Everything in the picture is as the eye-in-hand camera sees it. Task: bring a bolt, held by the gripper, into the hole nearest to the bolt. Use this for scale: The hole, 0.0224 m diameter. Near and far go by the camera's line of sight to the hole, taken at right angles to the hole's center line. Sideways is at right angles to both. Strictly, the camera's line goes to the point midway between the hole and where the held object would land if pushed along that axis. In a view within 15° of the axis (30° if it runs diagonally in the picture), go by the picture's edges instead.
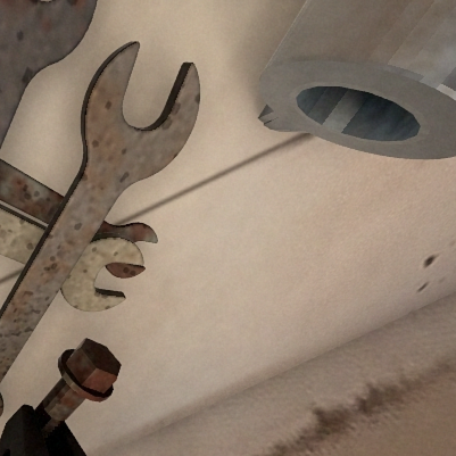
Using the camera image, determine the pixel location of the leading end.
(101, 356)

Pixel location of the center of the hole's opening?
(352, 115)

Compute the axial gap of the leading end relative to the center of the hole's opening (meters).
0.0726 m

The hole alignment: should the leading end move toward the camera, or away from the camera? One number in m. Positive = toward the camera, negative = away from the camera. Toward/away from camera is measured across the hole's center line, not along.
-0.0099

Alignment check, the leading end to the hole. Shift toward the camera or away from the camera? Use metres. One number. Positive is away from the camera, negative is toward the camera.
0.0099

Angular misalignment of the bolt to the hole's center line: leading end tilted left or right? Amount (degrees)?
Right, 8°

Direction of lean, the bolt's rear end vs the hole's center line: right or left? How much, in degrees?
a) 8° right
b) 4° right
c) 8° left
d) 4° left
c

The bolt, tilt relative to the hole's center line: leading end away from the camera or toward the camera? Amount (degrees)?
0°
